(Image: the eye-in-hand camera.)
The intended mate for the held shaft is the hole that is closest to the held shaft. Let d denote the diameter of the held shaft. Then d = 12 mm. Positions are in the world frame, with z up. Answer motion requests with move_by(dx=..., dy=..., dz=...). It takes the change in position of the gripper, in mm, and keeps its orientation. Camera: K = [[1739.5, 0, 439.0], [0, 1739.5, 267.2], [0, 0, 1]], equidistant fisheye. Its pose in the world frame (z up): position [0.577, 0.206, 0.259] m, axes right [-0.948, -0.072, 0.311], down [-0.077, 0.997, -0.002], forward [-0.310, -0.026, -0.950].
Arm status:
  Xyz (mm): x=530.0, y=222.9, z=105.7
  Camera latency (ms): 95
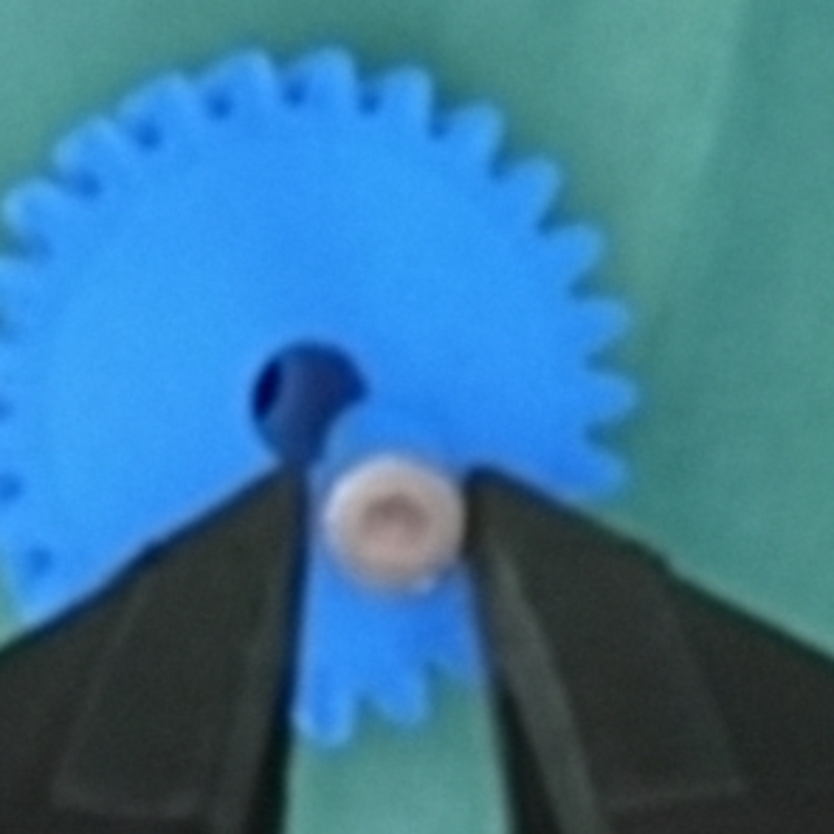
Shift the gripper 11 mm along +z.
move_by(dx=0.0, dy=0.0, dz=11.0)
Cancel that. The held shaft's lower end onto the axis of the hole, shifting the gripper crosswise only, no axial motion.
move_by(dx=6.1, dy=-4.5, dz=0.0)
